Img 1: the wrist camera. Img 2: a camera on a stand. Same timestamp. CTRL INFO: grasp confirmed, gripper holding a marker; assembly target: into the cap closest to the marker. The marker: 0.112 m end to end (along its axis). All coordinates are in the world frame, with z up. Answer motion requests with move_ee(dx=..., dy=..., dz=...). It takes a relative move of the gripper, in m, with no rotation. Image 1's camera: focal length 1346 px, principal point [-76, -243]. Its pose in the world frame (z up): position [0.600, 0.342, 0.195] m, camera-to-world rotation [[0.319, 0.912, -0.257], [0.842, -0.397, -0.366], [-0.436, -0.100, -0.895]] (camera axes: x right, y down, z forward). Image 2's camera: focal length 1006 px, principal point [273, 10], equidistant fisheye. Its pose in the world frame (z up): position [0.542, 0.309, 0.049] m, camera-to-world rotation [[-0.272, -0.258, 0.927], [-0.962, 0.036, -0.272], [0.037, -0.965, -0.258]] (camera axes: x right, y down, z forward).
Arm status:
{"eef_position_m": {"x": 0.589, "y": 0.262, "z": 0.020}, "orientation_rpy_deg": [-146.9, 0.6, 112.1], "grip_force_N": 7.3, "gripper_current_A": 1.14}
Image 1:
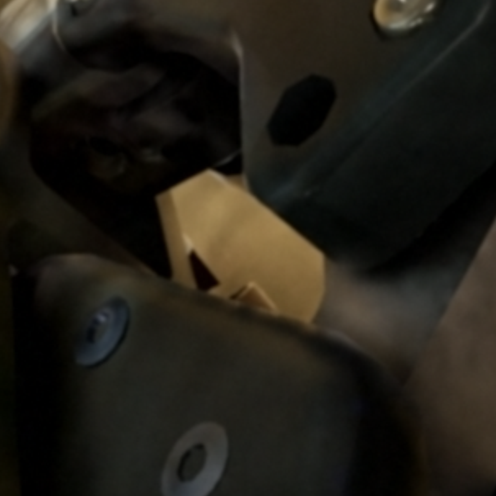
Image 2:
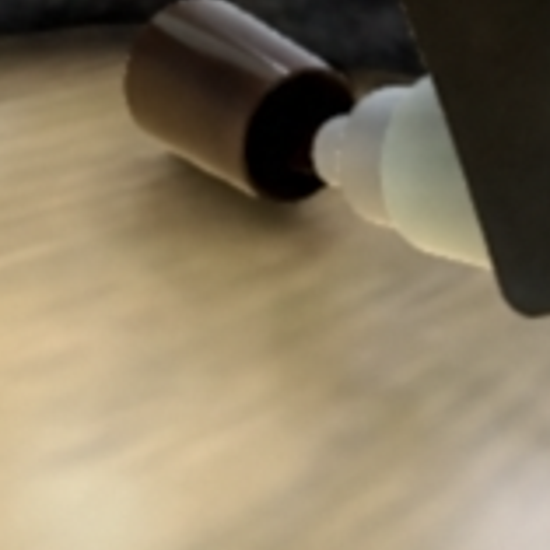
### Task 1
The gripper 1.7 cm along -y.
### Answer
move_ee(dx=0.000, dy=-0.017, dz=0.000)

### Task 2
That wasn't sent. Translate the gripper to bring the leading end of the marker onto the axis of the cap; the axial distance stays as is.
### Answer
move_ee(dx=0.001, dy=-0.002, dz=0.001)
